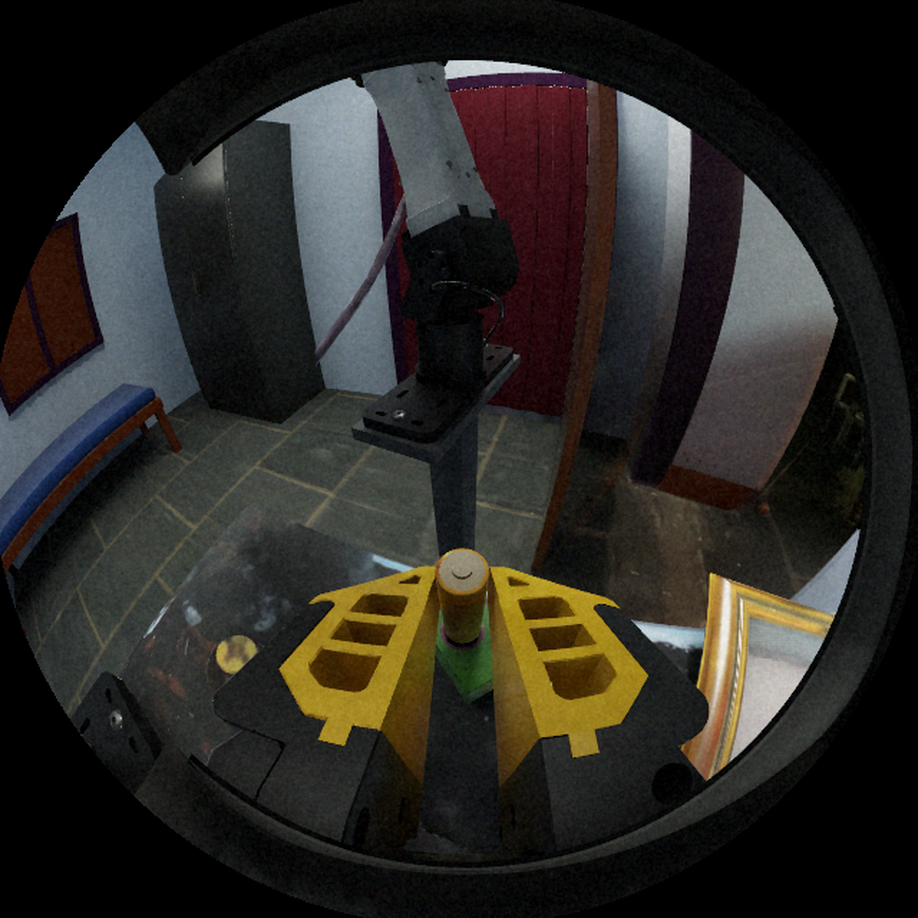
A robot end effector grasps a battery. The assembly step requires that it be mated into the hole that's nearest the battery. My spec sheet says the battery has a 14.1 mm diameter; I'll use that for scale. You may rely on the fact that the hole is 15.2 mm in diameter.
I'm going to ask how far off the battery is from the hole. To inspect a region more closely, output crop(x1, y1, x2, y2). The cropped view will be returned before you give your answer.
crop(390, 540, 540, 690)
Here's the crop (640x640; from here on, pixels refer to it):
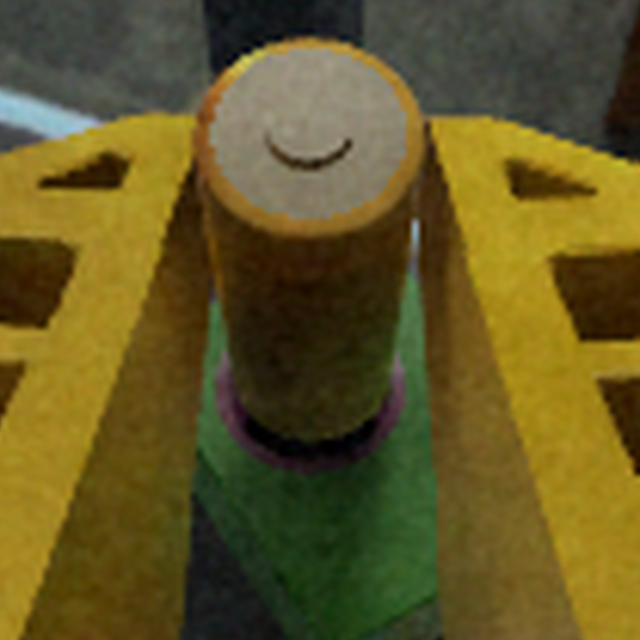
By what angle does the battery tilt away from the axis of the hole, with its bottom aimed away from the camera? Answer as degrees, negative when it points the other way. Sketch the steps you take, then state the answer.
Bottom at (312, 370)
50 mm back along its center line: (308, 124)
If it were straight, that would be at (308, 85)
The difference has a component of 38.3 px closer to the camera
At about 13.76 px/mm, that's 38.3 / 13.76 = 2.8 mm
Its top leans asin(2.8 / 50) = 3° that way, so its bottom points farther from the camera
So: 3
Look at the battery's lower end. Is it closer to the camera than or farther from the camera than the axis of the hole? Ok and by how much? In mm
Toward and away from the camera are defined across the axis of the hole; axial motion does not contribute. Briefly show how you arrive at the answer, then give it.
Bottom at (312, 370), hole at (310, 386)
Gap along the axis ≈ 4.1 mm
Pushed straight in, it lands at (312, 385)
Its miss has a component of 0.9 px farther from the camera
Scale that way ≈ 9.6 px/mm
Offset = 0.9 / 9.6 = 0.1 mm
So: farther, 0.1 mm
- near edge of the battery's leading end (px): (313, 442)
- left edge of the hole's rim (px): (227, 386)
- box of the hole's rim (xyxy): [228, 315, 391, 459]
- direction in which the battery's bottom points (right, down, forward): [0.01, 0.73, 0.68]
